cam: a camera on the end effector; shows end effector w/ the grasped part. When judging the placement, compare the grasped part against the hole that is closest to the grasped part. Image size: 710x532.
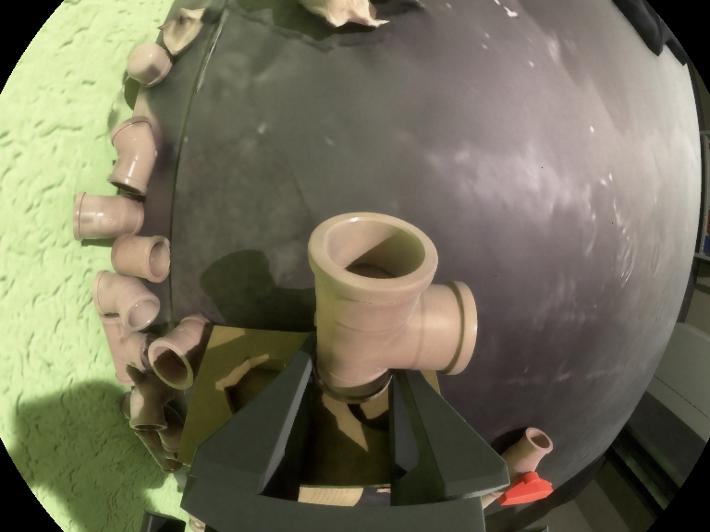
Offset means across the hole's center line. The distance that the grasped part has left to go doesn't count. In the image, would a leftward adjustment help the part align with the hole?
No
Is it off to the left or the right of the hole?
left
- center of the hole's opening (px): [385, 393]
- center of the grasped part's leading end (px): [352, 368]
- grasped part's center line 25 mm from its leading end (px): [358, 337]
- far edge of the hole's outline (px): [394, 360]
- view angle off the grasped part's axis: 29°
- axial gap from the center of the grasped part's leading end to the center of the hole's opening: 16.5 mm
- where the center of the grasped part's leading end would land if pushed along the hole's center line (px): [349, 383]
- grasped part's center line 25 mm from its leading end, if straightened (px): [358, 337]
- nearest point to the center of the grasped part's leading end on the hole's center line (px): [392, 379]
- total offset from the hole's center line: 18.5 mm
